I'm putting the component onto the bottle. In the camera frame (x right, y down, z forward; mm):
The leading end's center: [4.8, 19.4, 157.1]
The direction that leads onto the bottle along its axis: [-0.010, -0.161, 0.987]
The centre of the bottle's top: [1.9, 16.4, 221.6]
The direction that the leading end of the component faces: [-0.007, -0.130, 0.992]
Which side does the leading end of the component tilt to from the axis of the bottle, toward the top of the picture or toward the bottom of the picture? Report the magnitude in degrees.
down, 2°
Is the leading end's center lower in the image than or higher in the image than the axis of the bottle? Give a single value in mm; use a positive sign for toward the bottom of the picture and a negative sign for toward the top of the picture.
-7.5
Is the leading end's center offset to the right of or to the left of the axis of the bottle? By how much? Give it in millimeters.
right, 2.2 mm
